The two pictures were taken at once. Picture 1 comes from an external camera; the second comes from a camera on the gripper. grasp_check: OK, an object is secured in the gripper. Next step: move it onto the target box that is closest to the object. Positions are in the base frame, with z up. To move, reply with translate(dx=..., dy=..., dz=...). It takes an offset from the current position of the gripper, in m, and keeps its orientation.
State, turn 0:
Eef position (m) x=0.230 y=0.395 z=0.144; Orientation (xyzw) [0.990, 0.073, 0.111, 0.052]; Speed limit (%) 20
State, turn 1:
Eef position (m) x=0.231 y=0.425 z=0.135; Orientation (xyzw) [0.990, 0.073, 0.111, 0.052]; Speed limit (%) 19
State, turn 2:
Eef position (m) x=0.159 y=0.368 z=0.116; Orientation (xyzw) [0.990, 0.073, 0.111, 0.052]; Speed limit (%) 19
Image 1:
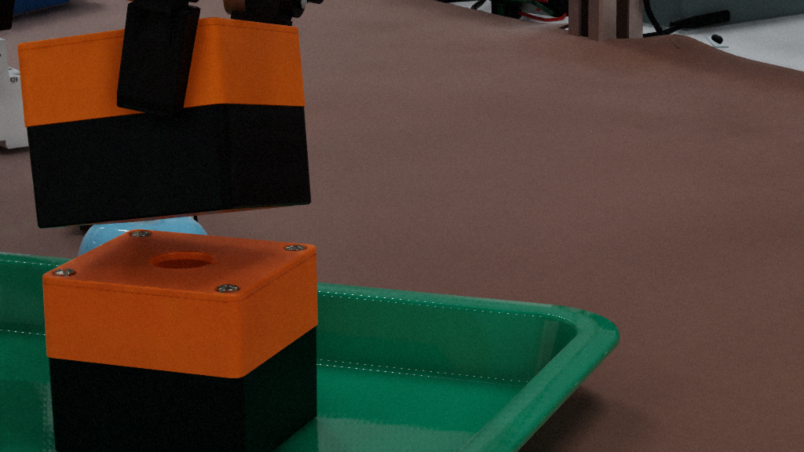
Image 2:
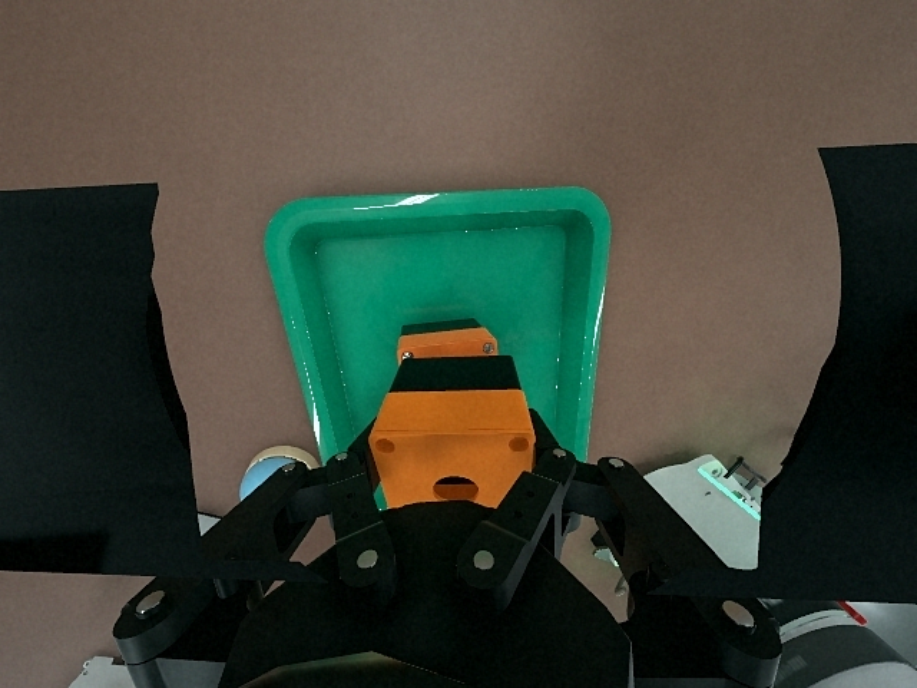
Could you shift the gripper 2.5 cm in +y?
translate(dx=0.000, dy=0.025, dz=0.000)

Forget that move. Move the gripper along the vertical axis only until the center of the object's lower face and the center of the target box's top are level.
translate(dx=0.000, dy=0.000, dz=-0.017)
